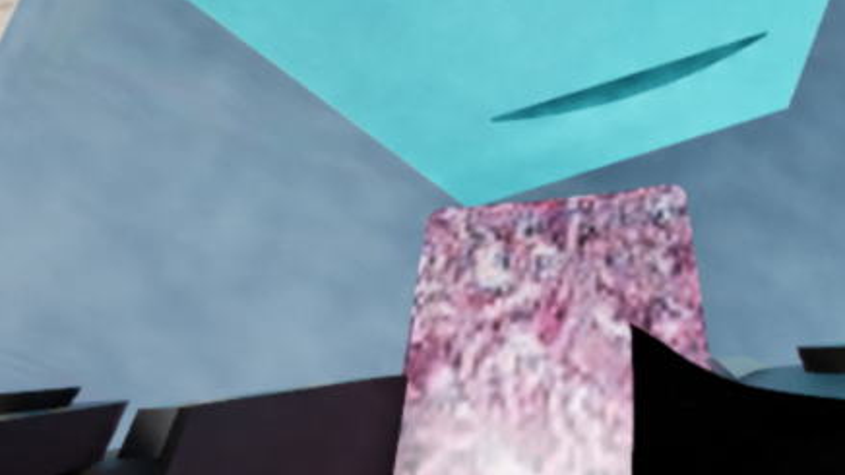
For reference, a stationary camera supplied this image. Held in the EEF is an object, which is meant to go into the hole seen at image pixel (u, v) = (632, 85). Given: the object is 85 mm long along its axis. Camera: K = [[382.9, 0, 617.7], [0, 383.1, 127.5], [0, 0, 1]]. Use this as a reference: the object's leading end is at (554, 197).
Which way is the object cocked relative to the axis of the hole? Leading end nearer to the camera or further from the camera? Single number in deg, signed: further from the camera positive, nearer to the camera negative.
-6
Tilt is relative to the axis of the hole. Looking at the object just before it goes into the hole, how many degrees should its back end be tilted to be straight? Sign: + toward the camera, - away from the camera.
+6°
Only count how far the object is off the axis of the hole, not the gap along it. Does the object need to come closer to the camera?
Yes.
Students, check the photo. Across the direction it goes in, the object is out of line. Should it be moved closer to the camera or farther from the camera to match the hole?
Closer
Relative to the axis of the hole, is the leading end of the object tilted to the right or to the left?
right
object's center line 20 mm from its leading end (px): (552, 300)
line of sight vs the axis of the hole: 51°
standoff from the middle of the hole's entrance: 1.43 cm
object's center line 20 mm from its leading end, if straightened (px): (572, 294)
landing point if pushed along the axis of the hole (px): (543, 143)
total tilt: 13°
